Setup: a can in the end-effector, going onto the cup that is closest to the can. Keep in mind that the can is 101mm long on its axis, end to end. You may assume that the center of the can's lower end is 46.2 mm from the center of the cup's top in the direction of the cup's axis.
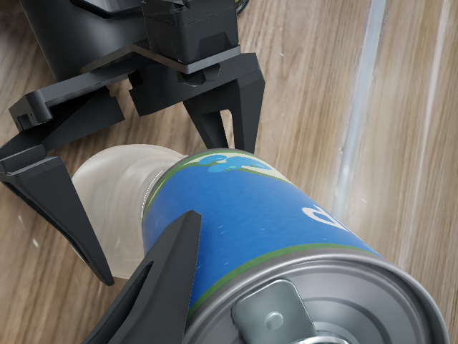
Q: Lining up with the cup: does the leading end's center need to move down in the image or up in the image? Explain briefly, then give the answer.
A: Leading end at (219, 223), cup at (194, 214)
Gap along the axis ≈ 46.2 mm
Pushed straight on, it lands at (176, 219)
Its miss has a component of 6.5 px down in the image
Scale that way ≈ 1.98 px/mm
Offset = 6.5 / 1.98 = 3.3 mm
Answer: up
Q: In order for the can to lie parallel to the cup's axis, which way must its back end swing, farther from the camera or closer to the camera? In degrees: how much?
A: 15 deg farther
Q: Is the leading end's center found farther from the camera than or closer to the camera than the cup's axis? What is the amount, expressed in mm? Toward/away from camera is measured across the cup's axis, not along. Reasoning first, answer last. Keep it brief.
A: Leading end at (219, 223), cup at (194, 214)
Gap along the axis ≈ 46.2 mm
Pushed straight on, it lands at (176, 219)
Its miss has a component of 17.3 px closer to the camera
Scale that way ≈ 1.8 px/mm
Offset = 17.3 / 1.8 = 9.6 mm
Answer: 9.6 mm closer
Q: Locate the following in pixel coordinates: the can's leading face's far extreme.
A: (290, 234)
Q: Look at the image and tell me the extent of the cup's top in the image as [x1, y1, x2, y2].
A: [139, 157, 243, 272]
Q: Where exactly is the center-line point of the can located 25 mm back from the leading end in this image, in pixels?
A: (233, 248)
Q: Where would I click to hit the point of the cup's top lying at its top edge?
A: (198, 157)
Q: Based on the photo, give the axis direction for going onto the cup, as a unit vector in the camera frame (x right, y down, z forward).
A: [-0.49, 0.05, 0.87]
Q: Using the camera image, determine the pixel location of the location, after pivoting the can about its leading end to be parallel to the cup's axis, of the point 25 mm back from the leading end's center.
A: (251, 226)
